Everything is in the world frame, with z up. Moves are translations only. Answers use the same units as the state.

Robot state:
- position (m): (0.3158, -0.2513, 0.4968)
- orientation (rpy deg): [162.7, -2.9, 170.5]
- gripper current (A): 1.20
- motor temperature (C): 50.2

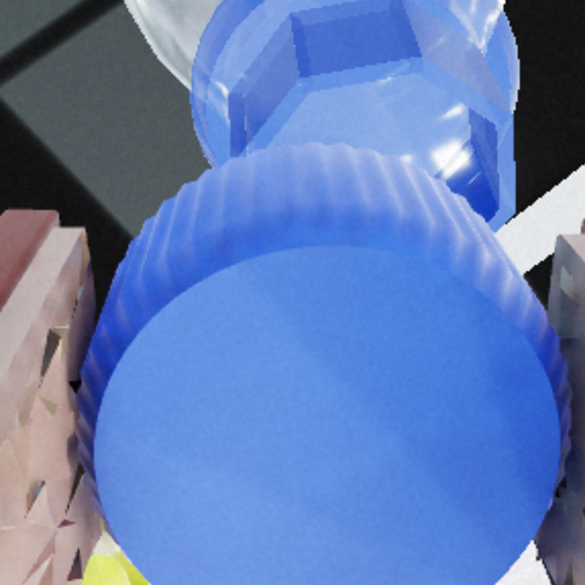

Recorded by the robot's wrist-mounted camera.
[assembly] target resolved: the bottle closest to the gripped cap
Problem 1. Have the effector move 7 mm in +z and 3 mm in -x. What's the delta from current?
(-0.0030, 0.0000, 0.0070)

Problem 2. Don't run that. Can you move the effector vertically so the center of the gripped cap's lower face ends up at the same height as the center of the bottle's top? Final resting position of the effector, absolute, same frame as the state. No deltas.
(0.3158, -0.2513, 0.4801)
